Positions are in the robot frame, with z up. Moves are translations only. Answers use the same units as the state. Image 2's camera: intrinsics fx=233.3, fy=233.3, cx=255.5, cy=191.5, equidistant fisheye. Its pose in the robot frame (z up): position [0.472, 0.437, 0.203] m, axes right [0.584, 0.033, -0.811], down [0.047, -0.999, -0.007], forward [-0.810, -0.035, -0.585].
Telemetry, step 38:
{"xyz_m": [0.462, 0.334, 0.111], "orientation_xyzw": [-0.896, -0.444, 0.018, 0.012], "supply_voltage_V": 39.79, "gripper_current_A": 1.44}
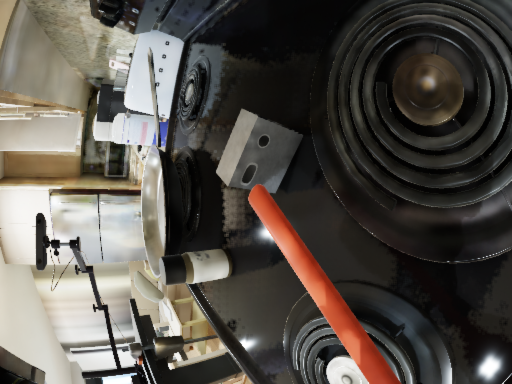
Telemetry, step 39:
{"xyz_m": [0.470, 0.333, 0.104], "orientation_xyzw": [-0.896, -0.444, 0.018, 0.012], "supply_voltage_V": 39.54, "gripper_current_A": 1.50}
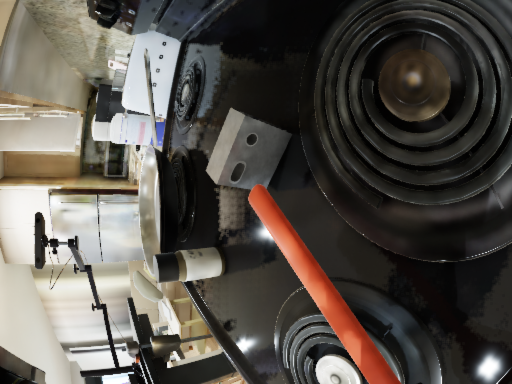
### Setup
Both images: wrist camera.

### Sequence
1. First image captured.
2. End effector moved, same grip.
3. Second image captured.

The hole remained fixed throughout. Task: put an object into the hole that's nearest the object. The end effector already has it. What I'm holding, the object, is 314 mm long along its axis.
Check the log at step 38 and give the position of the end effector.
[0.462, 0.334, 0.111]

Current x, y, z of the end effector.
[0.470, 0.333, 0.104]
